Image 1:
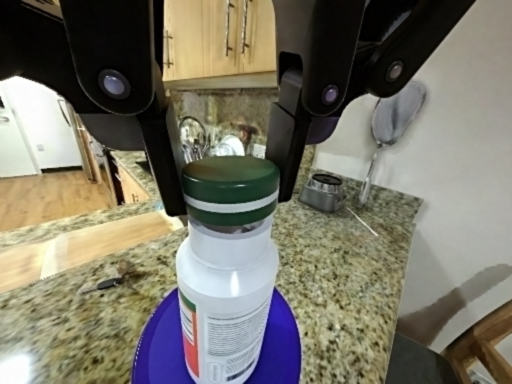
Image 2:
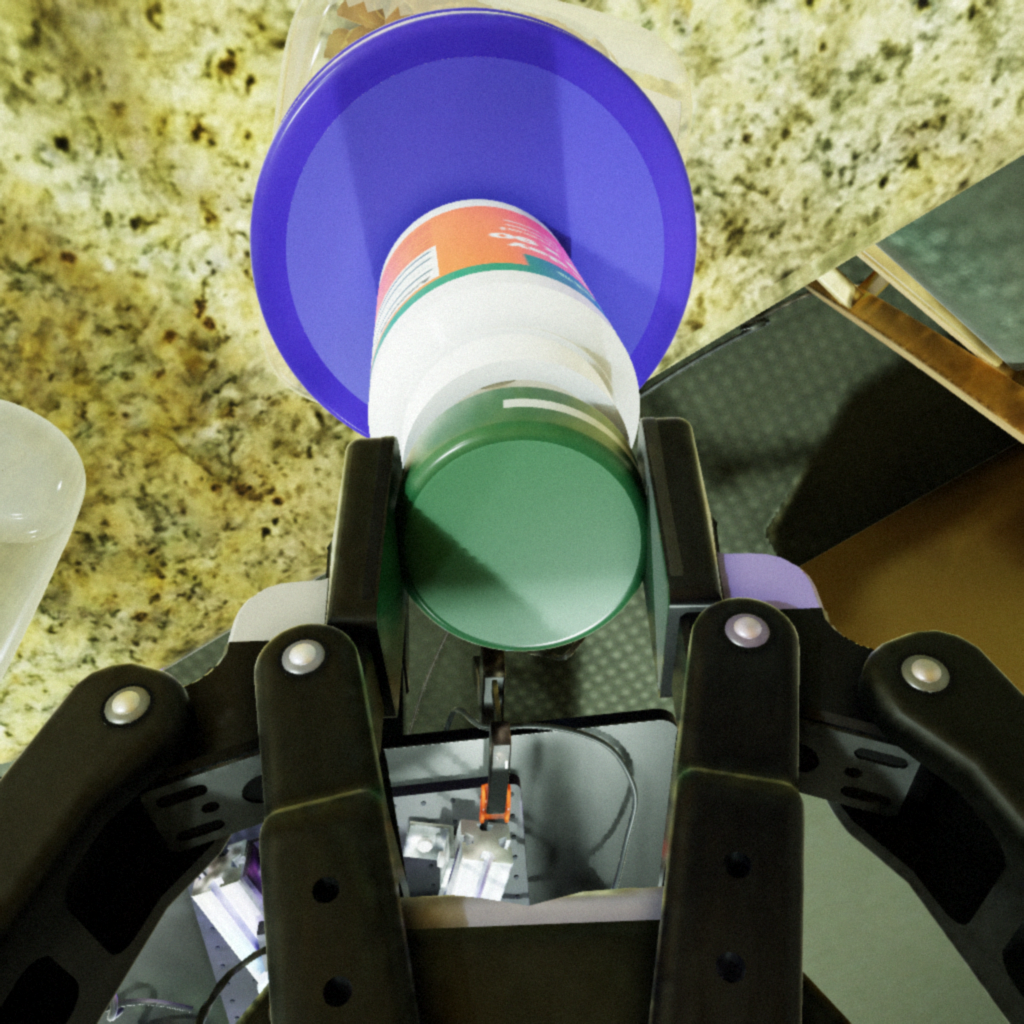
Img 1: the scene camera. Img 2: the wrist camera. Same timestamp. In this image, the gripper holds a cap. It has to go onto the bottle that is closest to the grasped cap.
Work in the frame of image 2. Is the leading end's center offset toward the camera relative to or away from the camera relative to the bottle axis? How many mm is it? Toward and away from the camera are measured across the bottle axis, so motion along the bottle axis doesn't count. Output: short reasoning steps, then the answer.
Image 2: leading end at (520, 500), bottle at (518, 469)
Image 1: leading end at (232, 199), bottle at (232, 212)
Let g be the gap along the axis, d the offset away from image 2's camera, and s the offset to the right in image 2
s ≈ -0.7 mm
In image 2 it looks 4.9 mm out along the axis: 0.44 g + 0.9 d = 4.9
In image 1 it looks 5.6 mm out along the axis: 0.86 g - 0.48 d + 0.18 s = 5.6
Solving: g = 7.6 mm, d = 1.7 mm
Answer: away, 1.7 mm
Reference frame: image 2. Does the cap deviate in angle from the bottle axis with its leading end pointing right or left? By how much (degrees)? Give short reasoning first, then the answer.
Leading end at (520, 500)
10 mm back along its center line: (522, 531)
If it were straight, that would be at (527, 530)
The difference has a component of 5.6 px left
At about 6.71 px/mm, that's 5.6 / 6.71 = 0.8 mm
Its tail end leans asin(0.8 / 10) = 5° that way, so its leading end points right
Answer: right, 5 degrees
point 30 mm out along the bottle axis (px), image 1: (236, 145)
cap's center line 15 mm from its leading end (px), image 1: (231, 165)
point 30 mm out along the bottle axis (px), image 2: (540, 562)
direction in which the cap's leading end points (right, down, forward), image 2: [-0.01, -0.47, 0.88]
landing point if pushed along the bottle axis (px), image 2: (515, 479)
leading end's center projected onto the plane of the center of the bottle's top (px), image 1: (231, 214)
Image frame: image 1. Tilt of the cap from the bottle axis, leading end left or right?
right
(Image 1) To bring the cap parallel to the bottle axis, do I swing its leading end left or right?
left
